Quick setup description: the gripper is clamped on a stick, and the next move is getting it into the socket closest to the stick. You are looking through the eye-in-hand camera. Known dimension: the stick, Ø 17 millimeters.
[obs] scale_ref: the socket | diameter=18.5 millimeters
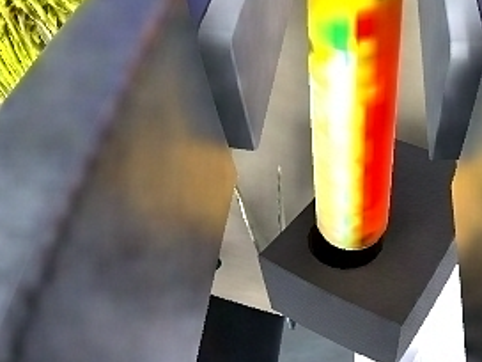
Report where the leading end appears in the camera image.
(352, 226)
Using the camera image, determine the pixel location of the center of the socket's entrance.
(345, 239)
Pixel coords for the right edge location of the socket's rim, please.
(383, 238)
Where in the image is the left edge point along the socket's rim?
(307, 239)
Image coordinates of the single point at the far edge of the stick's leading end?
(351, 203)
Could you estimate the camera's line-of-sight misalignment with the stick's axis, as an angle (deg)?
38 deg
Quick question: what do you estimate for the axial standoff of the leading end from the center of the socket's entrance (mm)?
2.9 mm
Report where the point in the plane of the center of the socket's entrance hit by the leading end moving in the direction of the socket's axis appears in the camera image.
(352, 233)
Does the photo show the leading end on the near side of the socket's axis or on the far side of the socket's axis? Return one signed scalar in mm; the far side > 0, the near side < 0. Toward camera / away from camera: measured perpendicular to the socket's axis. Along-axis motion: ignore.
2.1
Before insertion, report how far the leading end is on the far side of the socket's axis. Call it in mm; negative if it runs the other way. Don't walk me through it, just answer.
2.1
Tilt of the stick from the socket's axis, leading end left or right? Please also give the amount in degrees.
Left, 1 deg
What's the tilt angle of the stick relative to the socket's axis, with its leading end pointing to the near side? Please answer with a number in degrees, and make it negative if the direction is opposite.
1
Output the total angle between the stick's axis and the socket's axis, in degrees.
1 deg
